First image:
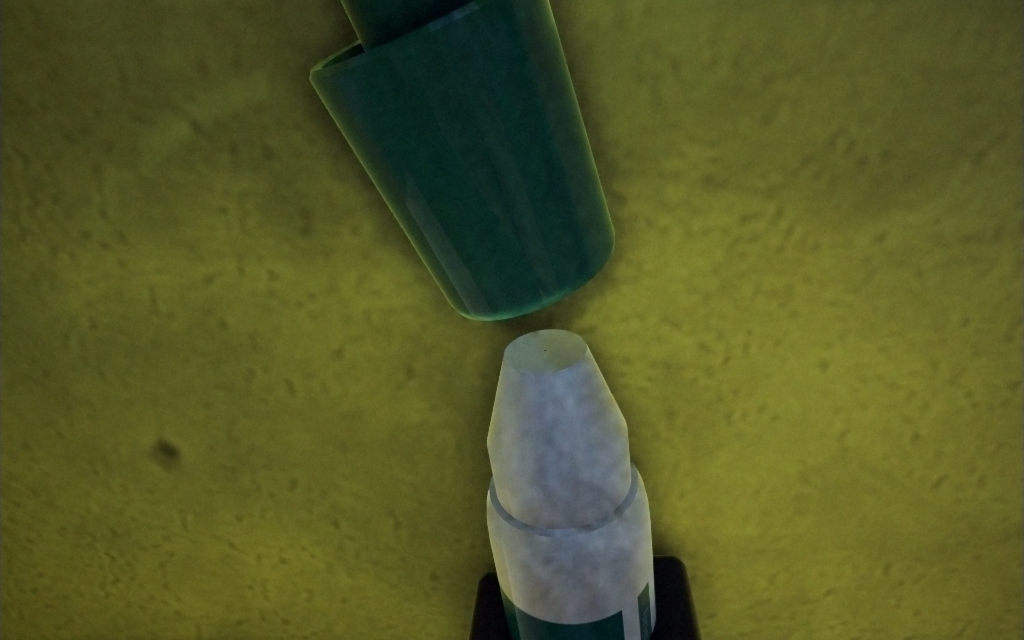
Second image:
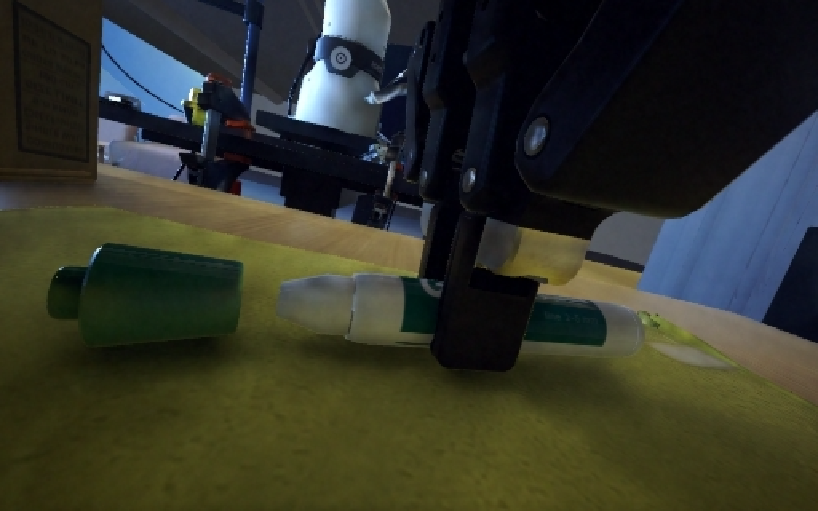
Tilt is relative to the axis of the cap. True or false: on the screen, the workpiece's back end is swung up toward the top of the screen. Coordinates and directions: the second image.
False
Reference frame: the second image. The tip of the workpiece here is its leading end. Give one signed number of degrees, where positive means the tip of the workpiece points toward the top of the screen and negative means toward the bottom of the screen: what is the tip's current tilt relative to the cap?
4
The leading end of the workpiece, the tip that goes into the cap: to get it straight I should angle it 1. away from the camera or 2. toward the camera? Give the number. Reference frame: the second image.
2
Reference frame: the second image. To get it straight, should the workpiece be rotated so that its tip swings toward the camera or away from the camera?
Toward the camera
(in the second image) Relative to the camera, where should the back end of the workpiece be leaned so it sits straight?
Away from the camera
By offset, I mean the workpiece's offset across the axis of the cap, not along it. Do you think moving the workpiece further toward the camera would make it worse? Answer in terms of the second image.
Yes
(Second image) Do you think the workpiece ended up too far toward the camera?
Yes
